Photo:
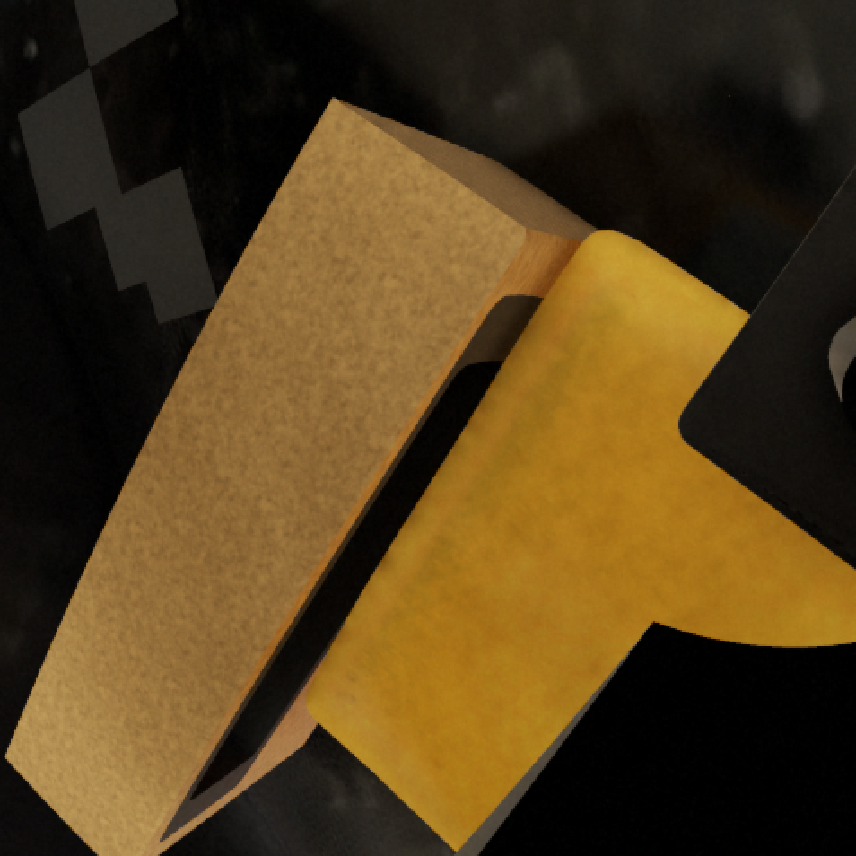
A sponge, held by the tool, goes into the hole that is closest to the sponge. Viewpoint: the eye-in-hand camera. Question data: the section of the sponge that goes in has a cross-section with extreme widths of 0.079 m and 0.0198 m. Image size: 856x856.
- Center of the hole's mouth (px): (337, 598)
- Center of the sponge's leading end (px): (459, 479)
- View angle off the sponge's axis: 69°
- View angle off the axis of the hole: 77°
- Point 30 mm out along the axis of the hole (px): (507, 739)
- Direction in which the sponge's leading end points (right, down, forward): [-0.73, -0.58, 0.35]
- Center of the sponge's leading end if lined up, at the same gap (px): (354, 612)
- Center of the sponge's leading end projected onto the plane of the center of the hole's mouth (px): (442, 465)
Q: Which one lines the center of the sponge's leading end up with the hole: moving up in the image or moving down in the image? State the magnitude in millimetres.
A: Down, 23.2 mm
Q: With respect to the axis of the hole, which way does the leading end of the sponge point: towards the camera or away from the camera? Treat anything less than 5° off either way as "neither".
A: Away
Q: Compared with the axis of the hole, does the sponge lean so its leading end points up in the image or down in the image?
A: Up
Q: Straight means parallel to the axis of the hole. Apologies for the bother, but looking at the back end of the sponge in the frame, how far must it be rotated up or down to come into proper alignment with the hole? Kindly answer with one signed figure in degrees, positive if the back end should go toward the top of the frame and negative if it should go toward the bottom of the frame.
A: +2°
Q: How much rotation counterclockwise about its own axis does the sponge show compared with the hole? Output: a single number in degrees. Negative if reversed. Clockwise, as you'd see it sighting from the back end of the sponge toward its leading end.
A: -1
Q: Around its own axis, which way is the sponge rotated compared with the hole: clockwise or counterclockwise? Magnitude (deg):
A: Clockwise, 1°
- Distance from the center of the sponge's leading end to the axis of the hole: 23.3 mm
